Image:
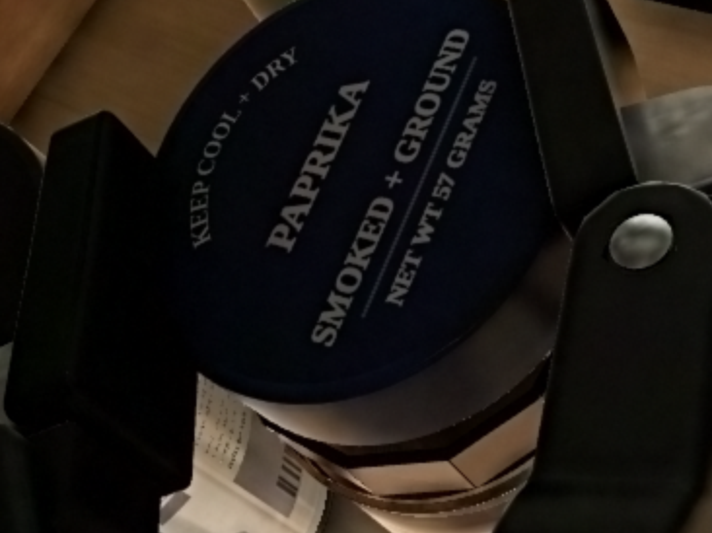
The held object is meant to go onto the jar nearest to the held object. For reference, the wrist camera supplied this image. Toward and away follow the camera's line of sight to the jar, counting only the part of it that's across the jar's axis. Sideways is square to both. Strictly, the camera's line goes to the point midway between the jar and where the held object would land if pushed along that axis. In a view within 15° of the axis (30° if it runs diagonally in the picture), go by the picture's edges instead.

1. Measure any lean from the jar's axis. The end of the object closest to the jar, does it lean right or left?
It leans right.
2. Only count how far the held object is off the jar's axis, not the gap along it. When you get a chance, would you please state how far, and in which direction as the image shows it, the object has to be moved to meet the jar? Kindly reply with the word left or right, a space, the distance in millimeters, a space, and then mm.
left 3.0 mm
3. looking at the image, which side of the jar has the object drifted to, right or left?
right
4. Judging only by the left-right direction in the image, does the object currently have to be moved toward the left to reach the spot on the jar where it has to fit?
Yes
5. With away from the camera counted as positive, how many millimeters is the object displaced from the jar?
2.6 mm
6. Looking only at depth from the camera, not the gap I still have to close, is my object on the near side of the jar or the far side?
It's on the far side.
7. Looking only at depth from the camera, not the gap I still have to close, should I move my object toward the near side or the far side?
Toward the near side.
